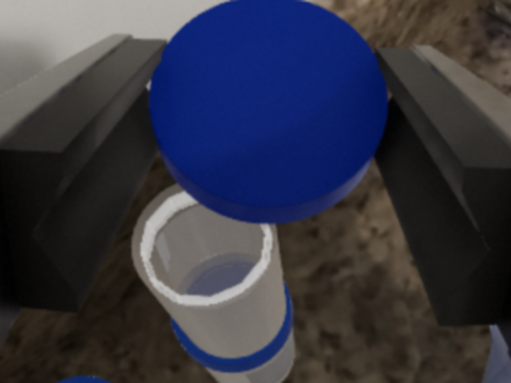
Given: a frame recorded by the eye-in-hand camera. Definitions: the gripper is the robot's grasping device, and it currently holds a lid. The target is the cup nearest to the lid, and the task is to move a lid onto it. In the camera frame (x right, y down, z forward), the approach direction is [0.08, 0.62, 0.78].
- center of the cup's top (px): [204, 240]
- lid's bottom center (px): [267, 115]
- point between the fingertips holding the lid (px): [269, 88]
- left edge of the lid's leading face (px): [157, 144]
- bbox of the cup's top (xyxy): [140, 185, 268, 300]
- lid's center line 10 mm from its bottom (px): [268, 91]
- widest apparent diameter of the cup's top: 131 px
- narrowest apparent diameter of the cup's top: 112 px
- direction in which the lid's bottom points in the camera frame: [-0.07, 0.43, 0.90]
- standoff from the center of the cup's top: 65.5 mm
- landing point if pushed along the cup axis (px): [294, 261]

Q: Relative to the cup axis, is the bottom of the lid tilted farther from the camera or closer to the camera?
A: farther

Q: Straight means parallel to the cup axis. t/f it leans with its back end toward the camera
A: true

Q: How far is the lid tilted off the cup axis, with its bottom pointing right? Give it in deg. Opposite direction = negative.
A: -4

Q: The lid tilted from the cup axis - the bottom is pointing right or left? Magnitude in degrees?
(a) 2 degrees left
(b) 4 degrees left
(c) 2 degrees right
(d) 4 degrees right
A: b

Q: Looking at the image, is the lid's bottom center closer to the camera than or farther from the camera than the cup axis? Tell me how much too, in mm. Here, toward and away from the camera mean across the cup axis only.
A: closer, 15.5 mm

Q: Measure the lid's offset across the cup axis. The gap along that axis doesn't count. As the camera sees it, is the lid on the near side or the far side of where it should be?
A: the near side

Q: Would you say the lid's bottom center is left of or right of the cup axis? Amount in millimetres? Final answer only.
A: right, 23.2 mm

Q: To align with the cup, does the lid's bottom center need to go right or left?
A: left
